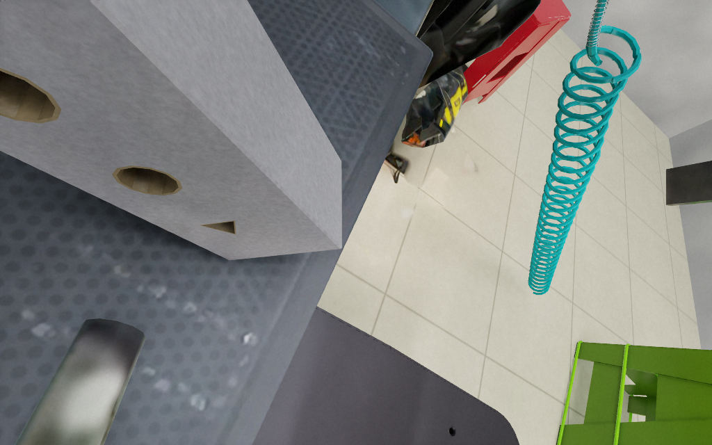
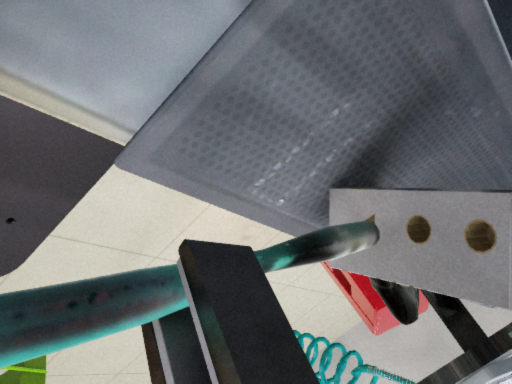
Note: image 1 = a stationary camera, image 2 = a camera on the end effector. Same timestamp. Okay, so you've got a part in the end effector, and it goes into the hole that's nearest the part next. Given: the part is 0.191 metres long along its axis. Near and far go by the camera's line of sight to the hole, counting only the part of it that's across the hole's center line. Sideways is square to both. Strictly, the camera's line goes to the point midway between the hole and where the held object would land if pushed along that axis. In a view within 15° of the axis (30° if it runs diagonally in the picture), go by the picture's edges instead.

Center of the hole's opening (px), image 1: (148, 181)
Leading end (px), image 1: (115, 330)
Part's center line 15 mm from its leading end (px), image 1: (72, 417)
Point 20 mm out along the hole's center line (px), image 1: (129, 269)
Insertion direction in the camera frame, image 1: [-0.02, -0.93, 0.38]
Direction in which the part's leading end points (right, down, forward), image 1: [0.05, -0.77, 0.64]
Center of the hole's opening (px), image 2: (418, 229)
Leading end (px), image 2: (367, 233)
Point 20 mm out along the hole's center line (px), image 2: (387, 232)
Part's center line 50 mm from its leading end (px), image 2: (298, 250)
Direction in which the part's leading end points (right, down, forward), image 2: [0.63, -0.04, 0.77]
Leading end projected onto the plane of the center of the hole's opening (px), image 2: (418, 229)
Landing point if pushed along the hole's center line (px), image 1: (147, 181)
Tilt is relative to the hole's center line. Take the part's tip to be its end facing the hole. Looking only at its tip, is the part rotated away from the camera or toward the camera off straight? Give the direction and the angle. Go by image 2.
Away from the camera, 18°
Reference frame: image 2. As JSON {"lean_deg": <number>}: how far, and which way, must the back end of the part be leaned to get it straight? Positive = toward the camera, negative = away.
{"lean_deg": -18}
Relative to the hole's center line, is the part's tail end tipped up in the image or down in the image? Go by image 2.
Down
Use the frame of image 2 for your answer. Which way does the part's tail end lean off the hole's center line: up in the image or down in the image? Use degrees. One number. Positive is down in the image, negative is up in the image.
4
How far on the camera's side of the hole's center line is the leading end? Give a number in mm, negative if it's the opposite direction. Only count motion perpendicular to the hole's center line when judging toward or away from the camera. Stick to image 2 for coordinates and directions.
0.2
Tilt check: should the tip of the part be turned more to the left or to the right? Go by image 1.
left
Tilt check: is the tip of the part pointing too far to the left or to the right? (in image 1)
right
